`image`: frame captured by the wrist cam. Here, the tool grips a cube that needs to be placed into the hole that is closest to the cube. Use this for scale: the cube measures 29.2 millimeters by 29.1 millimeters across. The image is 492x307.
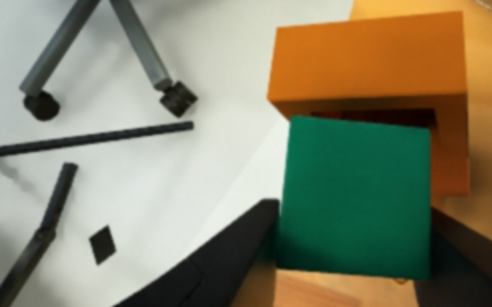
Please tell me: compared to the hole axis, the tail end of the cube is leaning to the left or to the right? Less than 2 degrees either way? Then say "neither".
neither
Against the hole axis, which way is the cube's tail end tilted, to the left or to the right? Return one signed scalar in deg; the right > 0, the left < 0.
0
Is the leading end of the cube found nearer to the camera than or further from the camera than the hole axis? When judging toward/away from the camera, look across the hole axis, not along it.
nearer
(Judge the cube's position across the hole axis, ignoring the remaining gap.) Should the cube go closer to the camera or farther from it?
Farther
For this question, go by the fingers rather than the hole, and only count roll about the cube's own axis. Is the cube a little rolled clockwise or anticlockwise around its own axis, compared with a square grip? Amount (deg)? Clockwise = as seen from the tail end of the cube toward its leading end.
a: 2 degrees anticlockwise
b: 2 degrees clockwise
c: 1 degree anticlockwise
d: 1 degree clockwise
b
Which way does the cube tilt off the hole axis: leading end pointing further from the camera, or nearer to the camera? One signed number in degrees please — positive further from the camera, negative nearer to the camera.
-5
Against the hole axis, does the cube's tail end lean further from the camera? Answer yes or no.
yes
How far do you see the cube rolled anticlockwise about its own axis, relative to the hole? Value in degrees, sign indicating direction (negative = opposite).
-22
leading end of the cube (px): (350, 136)
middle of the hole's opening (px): (380, 131)
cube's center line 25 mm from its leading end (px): (344, 249)
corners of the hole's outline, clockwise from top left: (309, 112), (434, 107), (441, 148), (339, 148)
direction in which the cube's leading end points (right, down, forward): [0.08, -0.94, 0.33]
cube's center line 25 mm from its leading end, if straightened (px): (344, 249)
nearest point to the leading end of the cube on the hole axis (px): (379, 157)
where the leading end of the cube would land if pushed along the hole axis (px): (352, 107)
